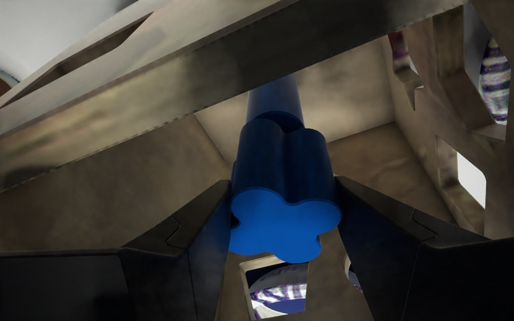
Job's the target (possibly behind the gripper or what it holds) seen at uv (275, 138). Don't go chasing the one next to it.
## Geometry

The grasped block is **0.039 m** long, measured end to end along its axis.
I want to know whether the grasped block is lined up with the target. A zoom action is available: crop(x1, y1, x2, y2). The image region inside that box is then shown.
crop(200, 60, 390, 250)
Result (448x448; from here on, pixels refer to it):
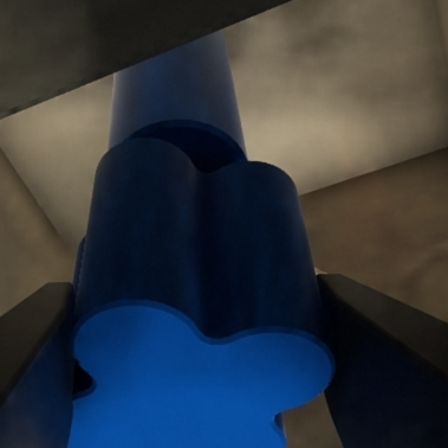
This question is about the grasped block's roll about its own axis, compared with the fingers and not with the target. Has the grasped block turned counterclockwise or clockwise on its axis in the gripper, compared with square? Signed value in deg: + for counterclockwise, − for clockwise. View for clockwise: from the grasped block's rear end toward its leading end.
-14
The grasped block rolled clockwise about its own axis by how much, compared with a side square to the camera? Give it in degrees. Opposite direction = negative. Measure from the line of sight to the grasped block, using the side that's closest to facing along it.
16
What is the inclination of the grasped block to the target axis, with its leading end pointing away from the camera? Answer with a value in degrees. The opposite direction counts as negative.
1
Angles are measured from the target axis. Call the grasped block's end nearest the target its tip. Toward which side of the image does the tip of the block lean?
Right
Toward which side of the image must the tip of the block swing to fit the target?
Left
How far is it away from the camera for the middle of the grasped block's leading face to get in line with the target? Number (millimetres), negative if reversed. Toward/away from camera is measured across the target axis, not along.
-0.5
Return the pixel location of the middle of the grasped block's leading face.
[183, 229]
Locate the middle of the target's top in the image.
[177, 185]
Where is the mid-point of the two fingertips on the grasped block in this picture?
[179, 310]
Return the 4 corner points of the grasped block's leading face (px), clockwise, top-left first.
[106, 125], [313, 170], [245, 313], [70, 279]
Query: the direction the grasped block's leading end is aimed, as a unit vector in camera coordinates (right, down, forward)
[0.04, -0.64, 0.77]
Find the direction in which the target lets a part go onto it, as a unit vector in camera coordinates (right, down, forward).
[0.02, -0.65, 0.76]
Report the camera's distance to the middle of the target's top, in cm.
14.3 cm
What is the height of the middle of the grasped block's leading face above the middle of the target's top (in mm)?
13.2
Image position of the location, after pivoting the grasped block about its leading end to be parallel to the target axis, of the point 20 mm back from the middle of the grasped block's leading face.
[187, 307]
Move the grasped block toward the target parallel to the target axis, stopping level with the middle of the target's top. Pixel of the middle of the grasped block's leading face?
[180, 187]
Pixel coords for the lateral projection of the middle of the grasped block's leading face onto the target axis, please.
[180, 227]
